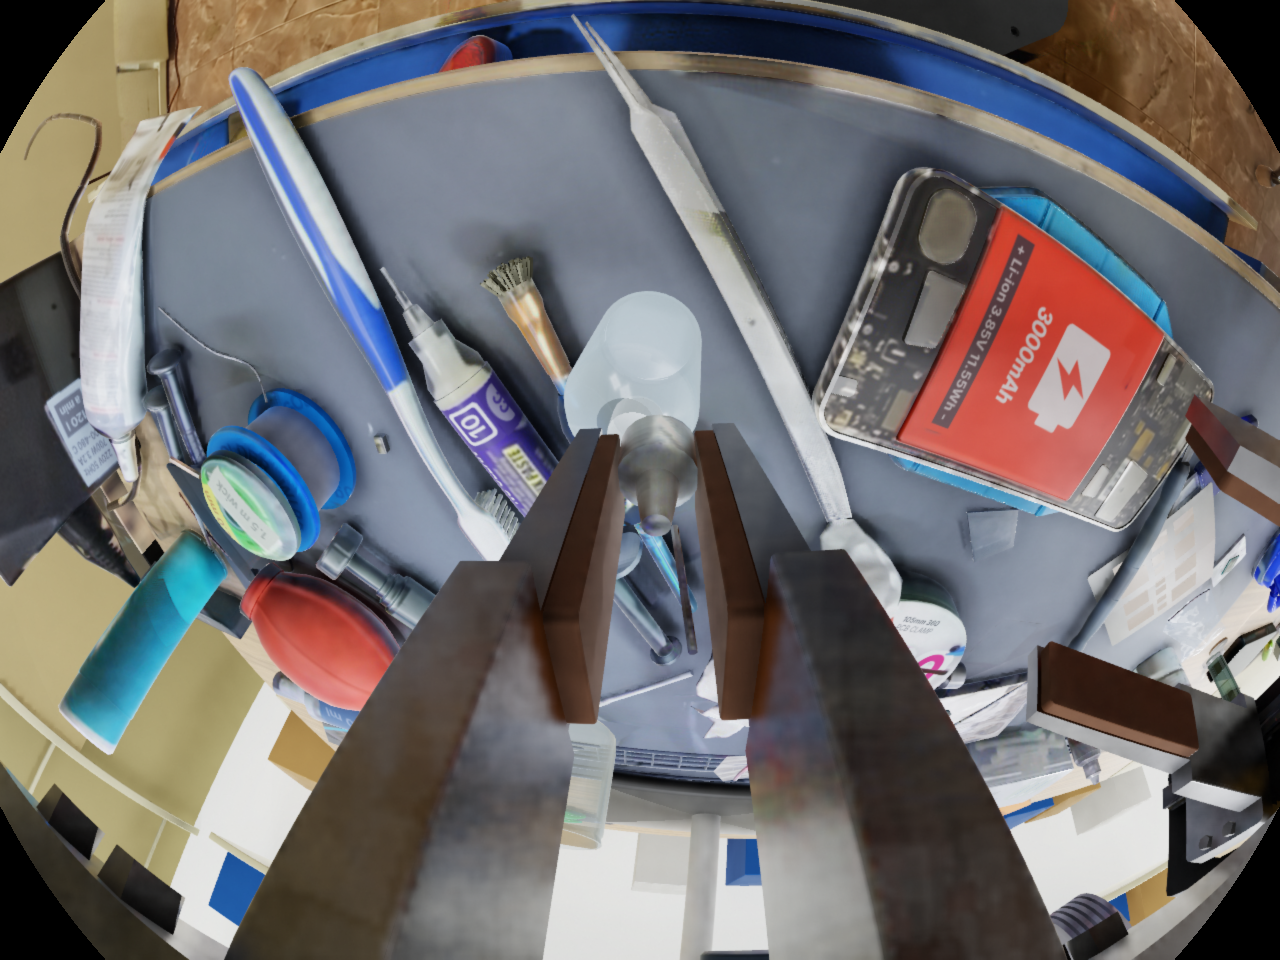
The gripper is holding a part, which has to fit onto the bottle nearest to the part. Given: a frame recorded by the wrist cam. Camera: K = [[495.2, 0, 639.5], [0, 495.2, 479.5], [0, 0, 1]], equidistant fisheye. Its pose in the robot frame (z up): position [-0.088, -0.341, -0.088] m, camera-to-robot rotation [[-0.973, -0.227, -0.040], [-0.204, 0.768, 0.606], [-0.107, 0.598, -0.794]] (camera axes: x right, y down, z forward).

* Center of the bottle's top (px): (634, 436)
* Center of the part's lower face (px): (658, 447)
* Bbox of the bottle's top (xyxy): [606, 412, 661, 458]
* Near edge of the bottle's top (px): (637, 412)
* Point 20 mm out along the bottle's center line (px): (617, 509)
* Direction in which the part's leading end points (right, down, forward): [0.05, -0.59, 0.80]
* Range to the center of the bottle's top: 8.7 cm
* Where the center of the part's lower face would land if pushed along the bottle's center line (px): (659, 437)
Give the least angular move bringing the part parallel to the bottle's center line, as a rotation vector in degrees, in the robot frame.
[-1, 3, 0]
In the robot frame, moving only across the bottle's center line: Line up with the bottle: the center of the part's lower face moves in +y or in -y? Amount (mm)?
+y, 1.0 mm
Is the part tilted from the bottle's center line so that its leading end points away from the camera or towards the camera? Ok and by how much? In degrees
Away, 1°
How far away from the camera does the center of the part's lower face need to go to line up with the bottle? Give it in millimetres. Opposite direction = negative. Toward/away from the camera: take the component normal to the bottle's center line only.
0.7
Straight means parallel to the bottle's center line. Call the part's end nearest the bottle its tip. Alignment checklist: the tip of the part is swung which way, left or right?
left
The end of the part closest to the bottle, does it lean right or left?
It leans left.
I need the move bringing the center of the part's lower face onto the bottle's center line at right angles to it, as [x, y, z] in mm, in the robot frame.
[4.5, 1.0, 0.0]
